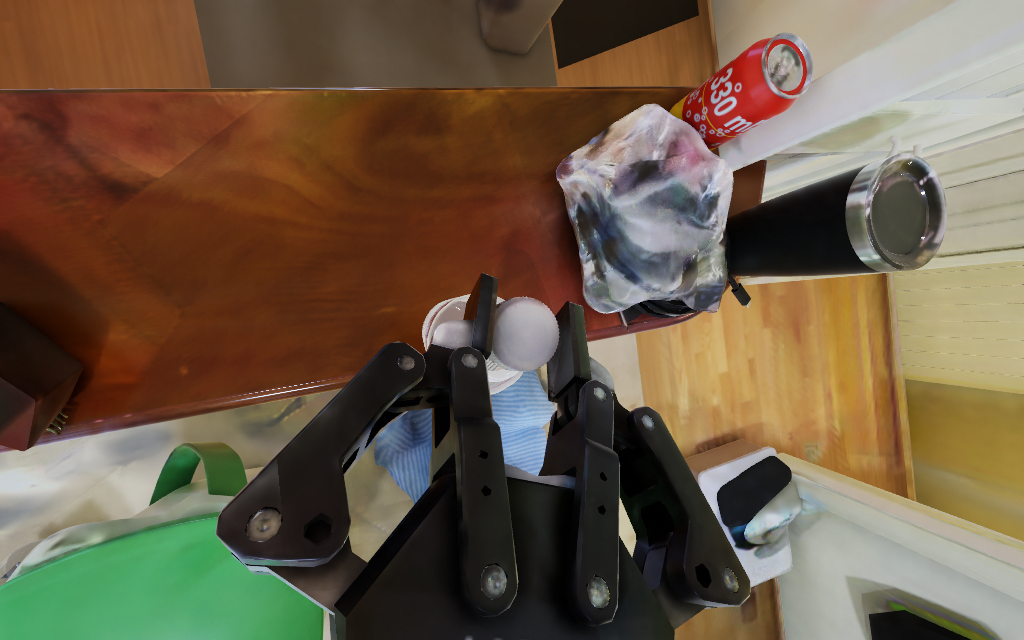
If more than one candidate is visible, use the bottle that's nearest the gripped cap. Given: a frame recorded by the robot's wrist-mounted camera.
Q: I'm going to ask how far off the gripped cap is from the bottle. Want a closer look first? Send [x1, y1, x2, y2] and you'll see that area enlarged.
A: [440, 210, 620, 390]
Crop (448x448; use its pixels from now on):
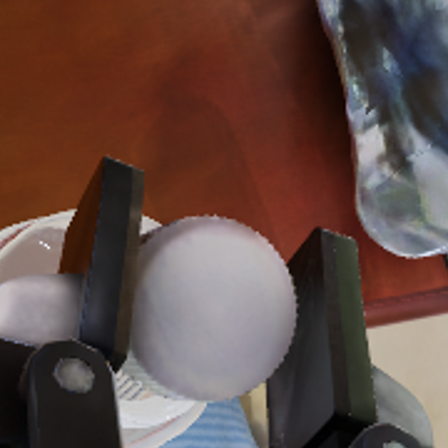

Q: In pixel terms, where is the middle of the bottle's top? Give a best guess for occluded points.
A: (151, 359)

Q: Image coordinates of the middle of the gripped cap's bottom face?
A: (184, 311)

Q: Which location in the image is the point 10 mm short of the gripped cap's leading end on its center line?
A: (202, 309)

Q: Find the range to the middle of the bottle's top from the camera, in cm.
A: 18.4 cm

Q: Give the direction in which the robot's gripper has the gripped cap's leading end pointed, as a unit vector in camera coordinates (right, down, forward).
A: [-0.29, 0.08, 0.95]

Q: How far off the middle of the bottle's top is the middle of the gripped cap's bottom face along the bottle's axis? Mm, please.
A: Unclear when looking along the axis: roughly 9 to 28 mm. A look from the side would help.

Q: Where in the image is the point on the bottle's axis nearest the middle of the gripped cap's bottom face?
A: (181, 373)

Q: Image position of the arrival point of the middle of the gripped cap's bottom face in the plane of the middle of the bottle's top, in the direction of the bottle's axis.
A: (154, 305)

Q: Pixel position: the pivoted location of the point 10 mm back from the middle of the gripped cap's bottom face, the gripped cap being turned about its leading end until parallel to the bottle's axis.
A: (200, 315)

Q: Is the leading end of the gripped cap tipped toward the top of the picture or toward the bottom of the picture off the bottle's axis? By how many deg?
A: 5.7 degrees down

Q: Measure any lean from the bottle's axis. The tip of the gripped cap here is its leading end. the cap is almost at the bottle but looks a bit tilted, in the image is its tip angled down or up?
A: its tip is angled down.

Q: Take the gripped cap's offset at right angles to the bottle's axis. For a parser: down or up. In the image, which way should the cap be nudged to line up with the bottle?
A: down

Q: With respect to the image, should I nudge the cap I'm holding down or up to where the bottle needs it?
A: down
